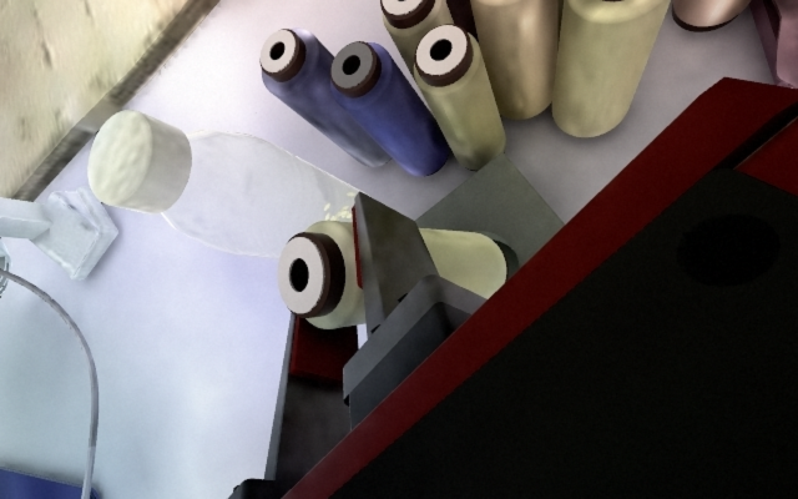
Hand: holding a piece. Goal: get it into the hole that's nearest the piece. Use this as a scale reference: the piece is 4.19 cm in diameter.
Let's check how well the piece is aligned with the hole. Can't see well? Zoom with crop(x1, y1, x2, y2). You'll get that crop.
crop(260, 50, 650, 440)
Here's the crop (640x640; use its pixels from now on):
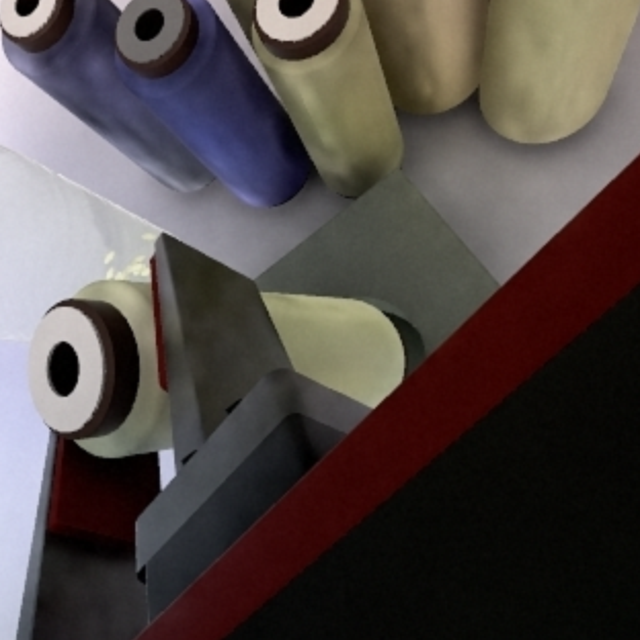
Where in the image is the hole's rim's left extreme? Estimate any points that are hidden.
(294, 362)
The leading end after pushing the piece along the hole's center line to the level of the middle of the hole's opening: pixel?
(358, 361)
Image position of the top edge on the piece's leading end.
(350, 305)
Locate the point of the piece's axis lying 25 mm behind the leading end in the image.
(317, 361)
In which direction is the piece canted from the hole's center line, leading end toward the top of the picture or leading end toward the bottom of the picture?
up
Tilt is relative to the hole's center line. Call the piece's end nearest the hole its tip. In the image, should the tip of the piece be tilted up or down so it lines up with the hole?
down
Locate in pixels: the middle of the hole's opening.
(357, 360)
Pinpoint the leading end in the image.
(354, 360)
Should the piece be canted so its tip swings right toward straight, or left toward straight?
Left
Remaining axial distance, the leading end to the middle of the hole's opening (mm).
Hard to tell when looking along the axis: roughly 0 to 20 mm. A side view would help.
